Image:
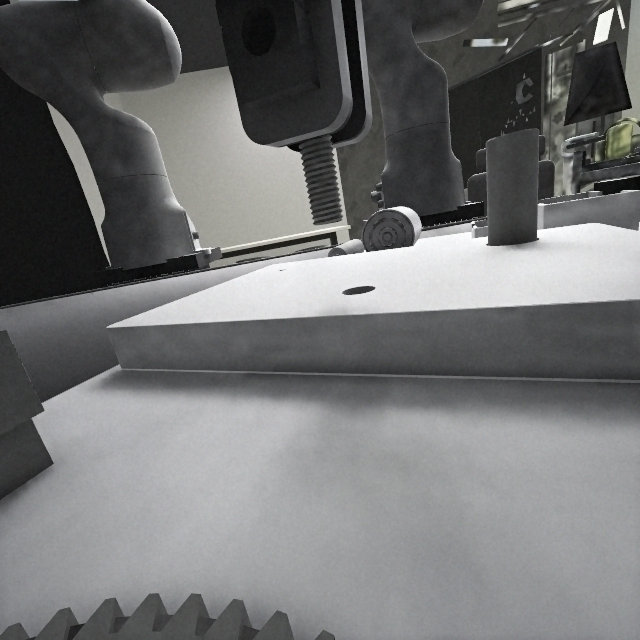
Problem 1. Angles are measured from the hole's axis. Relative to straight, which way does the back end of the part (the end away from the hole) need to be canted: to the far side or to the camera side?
Far side
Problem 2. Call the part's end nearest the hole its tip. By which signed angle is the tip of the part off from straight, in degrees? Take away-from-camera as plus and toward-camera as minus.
+4.3°
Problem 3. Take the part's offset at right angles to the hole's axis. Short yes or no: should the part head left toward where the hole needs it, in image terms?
No
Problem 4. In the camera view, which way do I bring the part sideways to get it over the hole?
To the right
